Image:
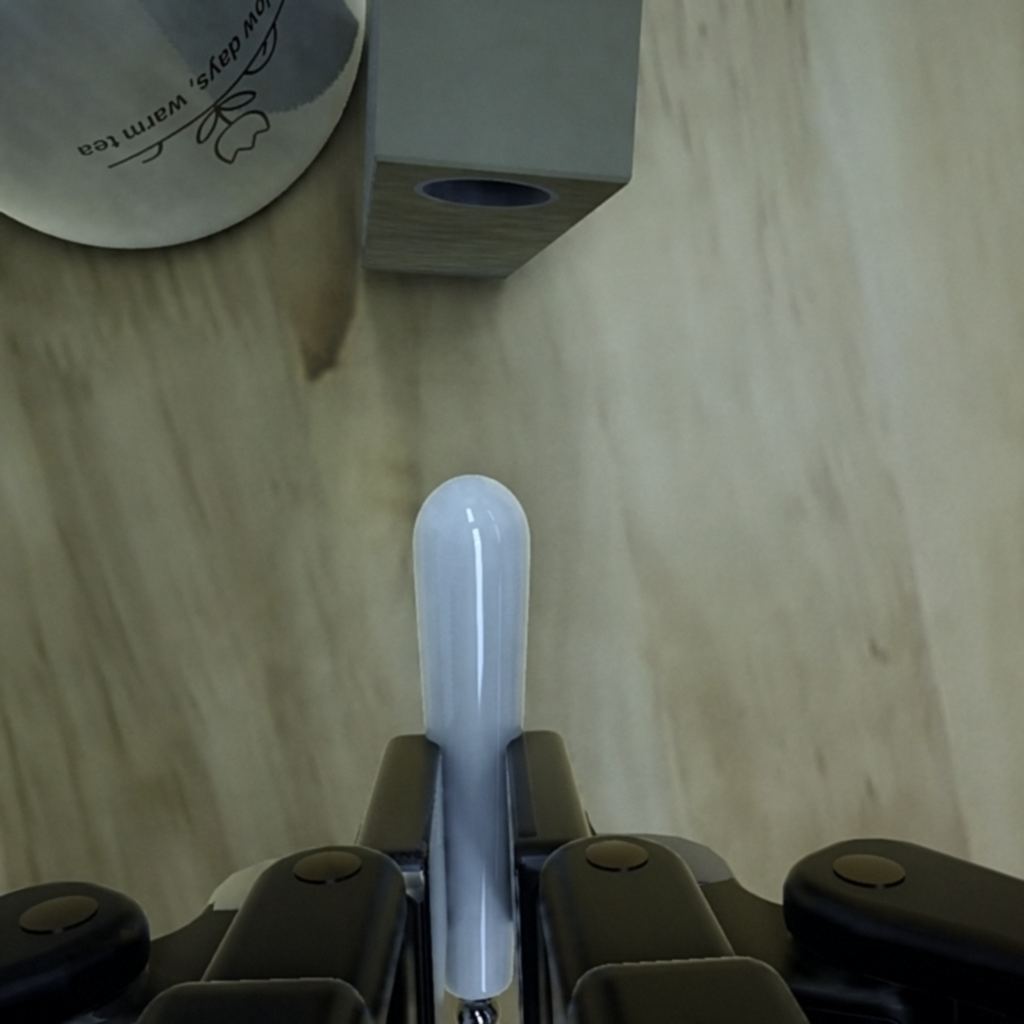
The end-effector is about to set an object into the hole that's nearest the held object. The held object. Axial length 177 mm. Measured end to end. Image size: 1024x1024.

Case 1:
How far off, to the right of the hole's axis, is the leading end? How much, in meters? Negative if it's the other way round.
-0.0003
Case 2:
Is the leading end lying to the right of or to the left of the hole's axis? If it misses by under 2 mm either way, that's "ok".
ok
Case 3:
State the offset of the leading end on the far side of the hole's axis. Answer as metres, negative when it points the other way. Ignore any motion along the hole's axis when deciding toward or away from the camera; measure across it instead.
0.0024
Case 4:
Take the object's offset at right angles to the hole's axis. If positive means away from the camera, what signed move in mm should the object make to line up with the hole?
-2.4 mm
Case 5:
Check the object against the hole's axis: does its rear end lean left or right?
right
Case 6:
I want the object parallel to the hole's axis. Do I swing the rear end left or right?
left
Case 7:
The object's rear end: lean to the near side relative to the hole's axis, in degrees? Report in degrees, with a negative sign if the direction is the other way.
2.6
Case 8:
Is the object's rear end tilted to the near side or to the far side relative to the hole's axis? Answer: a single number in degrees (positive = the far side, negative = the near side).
-2.6
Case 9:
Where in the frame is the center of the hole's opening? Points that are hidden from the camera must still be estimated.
(486, 193)
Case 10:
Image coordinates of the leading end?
(471, 475)
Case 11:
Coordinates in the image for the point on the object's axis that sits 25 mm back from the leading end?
(473, 688)
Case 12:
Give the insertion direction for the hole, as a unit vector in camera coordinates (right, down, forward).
[0.05, -0.99, -0.10]
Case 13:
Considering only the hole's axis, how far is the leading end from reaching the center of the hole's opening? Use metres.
0.0314 m
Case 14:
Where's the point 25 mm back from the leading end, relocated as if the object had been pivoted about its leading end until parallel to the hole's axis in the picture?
(461, 685)
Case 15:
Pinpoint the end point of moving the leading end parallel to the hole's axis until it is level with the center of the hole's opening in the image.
(483, 198)
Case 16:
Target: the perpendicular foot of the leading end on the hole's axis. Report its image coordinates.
(473, 476)
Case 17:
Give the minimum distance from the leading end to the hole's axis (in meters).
0.0024 m
